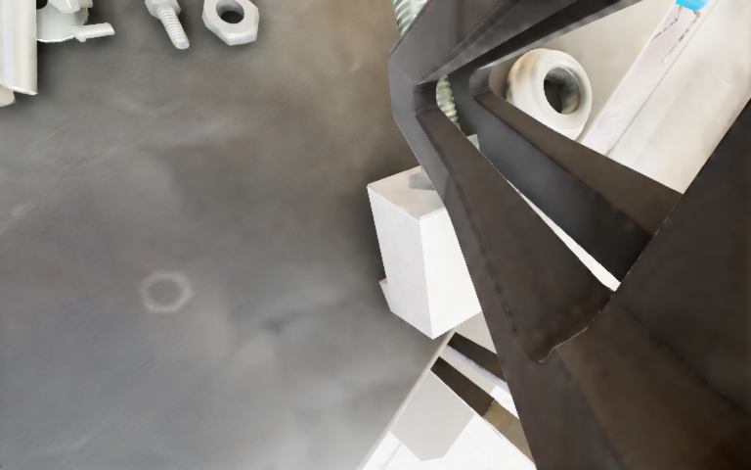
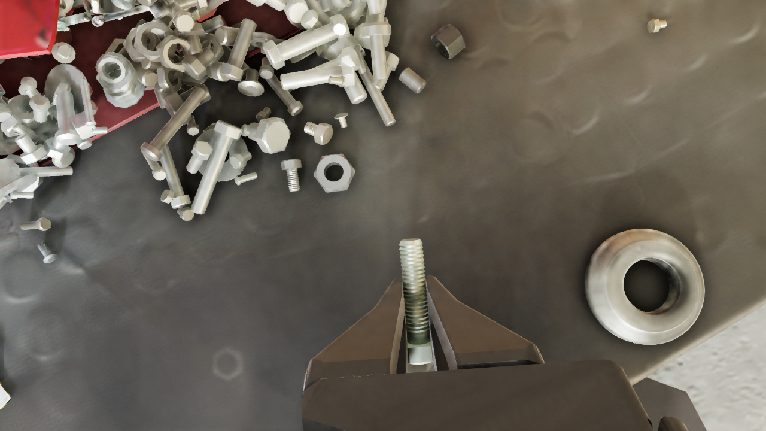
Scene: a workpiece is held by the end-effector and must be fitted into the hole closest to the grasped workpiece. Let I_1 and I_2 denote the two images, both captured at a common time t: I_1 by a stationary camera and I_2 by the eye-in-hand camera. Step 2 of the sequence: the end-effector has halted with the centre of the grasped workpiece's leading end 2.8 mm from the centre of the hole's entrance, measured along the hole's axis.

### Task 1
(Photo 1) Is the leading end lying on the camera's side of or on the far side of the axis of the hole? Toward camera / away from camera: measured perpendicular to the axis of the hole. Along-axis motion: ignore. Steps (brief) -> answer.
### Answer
Photo 1: leading end at [450, 168], hole at [435, 178]
Photo 2: leading end at [420, 358], hole at [415, 359]
Let g be the gap along the axis, d the offset away from photo 1's camera, and s the offset to the right in photo 1
s ≈ 3.8 mm
In photo 1 it looks 2.0 mm out along the axis: 0.93 g + 0.37 d - 0.01 s = 2.0
In photo 2 it looks 2.0 mm across the axis (right is positive): 0.6 d + 0.8 s = 2.0
Solving: g = 2.9 mm, d = -1.7 mm
So: camera's side

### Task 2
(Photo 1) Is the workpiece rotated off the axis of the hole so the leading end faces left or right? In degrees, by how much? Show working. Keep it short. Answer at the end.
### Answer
Leading end at [450, 168]
30 mm back along its center line: [419, 37]
If it were straight, that would be at [444, 20]
The difference has a component of 26.5 px left
At about 5.0 px/mm, that's 26.5 / 5.0 = 5.3 mm
Its tail end leans asin(5.3 / 30) = 10° that way, so its leading end points right
So: right, 10°

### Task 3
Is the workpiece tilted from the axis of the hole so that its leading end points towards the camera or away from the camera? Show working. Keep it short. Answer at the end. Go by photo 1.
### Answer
If it were straight, the workpiece would be seen about 70° from end-on
It's seen about 83° from end-on
Its tail end leans 83 - 70 = 13° away from the camera, so its leading end points towards the camera
So: towards
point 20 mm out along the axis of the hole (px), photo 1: [430, 95]
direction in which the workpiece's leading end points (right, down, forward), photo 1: [0.30, 0.91, 0.27]
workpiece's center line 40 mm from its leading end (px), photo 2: [411, 248]
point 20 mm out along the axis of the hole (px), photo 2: [411, 311]
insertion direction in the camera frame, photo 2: [0.09, 0.93, 0.36]
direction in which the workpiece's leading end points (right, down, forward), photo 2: [0.09, 0.99, 0.07]
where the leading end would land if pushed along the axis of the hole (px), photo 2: [421, 364]
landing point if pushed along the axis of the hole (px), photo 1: [450, 179]

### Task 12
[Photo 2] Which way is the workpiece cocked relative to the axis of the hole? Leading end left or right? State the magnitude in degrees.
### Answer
0°

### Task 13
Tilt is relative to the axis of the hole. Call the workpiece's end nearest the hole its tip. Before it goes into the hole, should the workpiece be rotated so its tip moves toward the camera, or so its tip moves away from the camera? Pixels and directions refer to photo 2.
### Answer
It should be rotated so its tip moves away from the camera.
